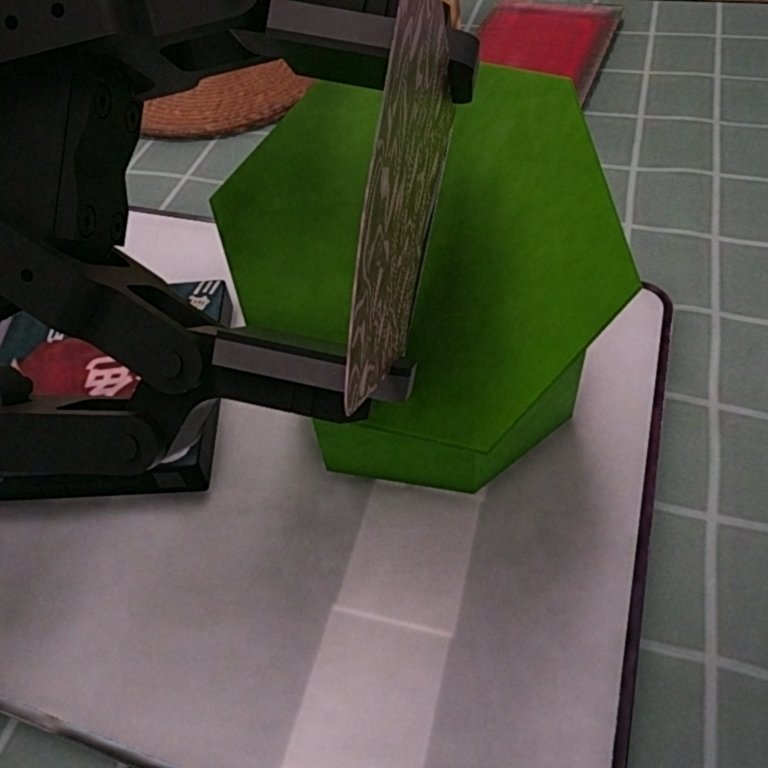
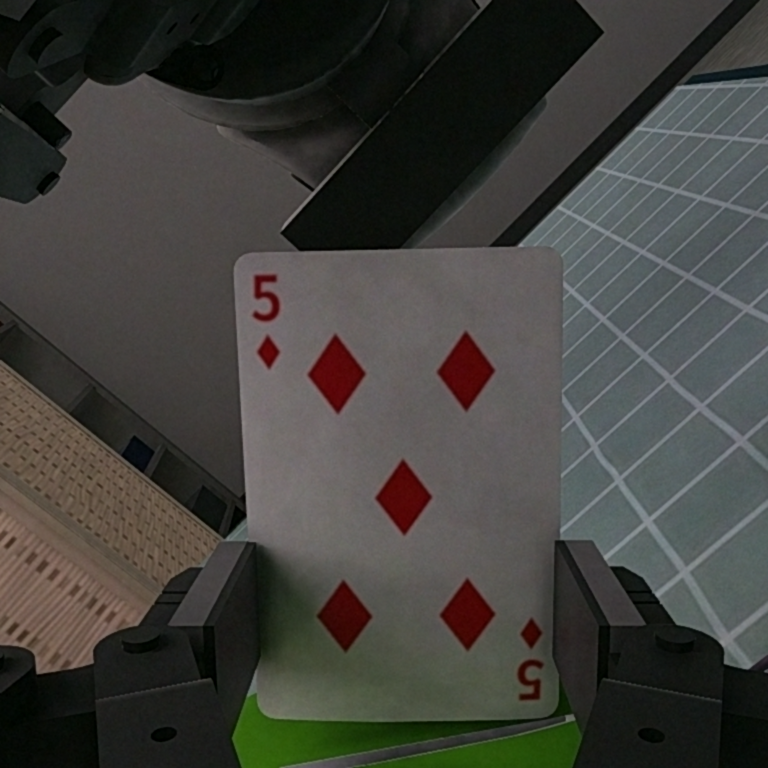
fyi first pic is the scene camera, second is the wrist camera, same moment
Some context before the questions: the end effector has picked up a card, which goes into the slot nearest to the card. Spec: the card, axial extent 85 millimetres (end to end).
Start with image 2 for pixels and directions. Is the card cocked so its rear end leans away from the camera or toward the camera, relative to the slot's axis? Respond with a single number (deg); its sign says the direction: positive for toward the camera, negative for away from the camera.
+1.6
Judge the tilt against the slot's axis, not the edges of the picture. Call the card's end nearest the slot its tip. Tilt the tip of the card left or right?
Right
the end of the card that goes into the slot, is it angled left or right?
left
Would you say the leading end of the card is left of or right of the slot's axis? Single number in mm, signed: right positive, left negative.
0
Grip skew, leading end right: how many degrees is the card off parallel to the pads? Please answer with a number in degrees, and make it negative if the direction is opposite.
+0.5
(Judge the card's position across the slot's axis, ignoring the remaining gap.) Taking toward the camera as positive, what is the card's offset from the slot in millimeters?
-2 mm
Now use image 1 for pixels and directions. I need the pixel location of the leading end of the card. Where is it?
(425, 237)
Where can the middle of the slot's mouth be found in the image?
(419, 241)
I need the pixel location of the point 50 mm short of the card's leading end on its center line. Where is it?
(406, 209)
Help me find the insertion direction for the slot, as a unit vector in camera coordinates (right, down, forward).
[0.08, 0.06, 1.00]
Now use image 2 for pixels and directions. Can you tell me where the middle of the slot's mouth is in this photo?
(412, 750)
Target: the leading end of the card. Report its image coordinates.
(407, 719)
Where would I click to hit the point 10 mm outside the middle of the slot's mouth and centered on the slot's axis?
(401, 700)
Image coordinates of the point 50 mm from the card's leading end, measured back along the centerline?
(402, 455)
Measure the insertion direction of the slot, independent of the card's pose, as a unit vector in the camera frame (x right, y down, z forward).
[0.20, 0.97, 0.16]
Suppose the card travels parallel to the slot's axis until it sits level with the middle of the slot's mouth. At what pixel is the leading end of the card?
(412, 744)
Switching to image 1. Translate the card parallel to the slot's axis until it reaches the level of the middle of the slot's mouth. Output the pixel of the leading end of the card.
(426, 243)
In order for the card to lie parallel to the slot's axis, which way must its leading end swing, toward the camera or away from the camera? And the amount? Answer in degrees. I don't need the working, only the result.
toward, 10.1°
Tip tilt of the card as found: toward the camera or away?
As found, the tip is tilted 10.1° away from the camera.
